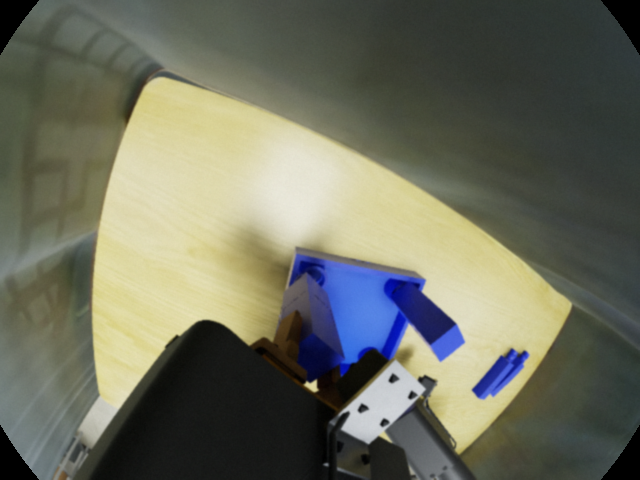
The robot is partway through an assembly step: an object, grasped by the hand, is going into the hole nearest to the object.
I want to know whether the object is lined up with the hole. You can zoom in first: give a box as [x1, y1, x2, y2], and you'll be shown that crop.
[260, 240, 360, 340]
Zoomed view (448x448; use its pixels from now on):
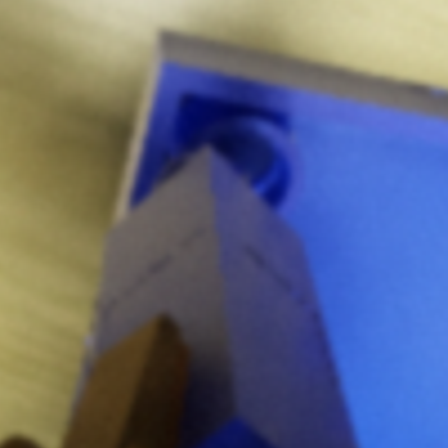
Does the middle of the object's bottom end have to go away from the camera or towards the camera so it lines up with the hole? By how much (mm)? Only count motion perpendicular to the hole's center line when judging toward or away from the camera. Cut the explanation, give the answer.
away, 2.7 mm
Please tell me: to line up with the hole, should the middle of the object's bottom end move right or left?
right
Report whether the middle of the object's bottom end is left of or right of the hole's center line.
left
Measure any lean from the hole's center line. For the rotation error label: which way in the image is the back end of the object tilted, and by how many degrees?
Left, 2°
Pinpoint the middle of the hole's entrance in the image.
(239, 178)
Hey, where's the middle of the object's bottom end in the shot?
(200, 190)
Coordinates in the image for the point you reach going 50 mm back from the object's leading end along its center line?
(208, 291)
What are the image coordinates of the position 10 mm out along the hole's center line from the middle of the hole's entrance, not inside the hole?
(244, 195)
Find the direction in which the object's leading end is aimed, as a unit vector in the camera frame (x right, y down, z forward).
[-0.09, -0.23, 0.97]
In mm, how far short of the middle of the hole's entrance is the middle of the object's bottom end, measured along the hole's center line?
Hard to tell at this size: roughly 0 to 21 mm. A closer look would help.
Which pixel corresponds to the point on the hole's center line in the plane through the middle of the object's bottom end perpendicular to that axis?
(243, 192)
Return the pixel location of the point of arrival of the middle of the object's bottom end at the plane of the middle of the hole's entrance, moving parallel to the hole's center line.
(197, 176)
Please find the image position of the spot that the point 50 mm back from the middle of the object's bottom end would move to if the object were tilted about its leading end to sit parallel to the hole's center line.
(217, 291)
